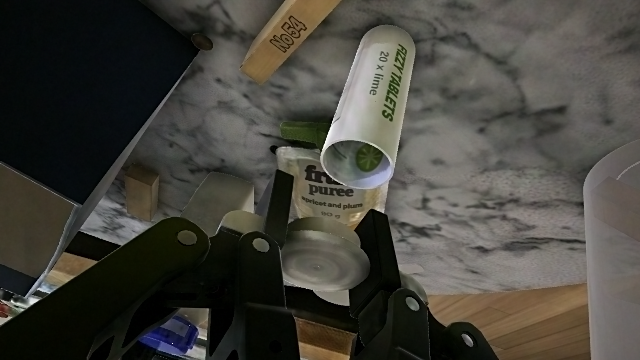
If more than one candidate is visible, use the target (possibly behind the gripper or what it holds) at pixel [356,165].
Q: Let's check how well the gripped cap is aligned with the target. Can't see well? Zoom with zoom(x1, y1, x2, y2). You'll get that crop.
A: zoom(250, 90, 430, 270)
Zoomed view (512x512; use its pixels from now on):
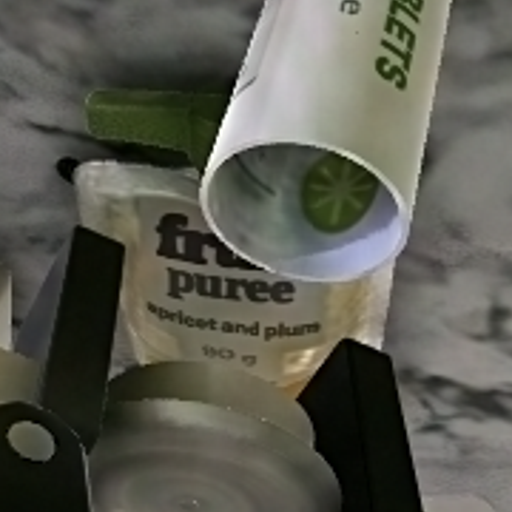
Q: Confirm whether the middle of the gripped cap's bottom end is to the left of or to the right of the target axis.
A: Left
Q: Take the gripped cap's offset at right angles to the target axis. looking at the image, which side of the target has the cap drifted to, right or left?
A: left
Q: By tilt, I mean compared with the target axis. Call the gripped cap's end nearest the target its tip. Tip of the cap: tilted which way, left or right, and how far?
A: 6° to the left
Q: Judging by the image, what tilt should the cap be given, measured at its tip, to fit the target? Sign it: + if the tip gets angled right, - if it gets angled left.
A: 6°
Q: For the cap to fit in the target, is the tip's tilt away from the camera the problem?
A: Yes
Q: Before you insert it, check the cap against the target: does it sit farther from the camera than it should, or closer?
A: Farther
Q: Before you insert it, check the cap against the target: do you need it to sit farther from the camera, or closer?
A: Closer
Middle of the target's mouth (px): [302, 214]
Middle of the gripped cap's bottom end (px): [203, 427]
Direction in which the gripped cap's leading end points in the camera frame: [0.15, -0.74, 0.65]
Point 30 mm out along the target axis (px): [256, 391]
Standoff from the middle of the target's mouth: 0.036 m
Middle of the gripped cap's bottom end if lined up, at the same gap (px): [246, 429]
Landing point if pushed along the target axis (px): [264, 215]
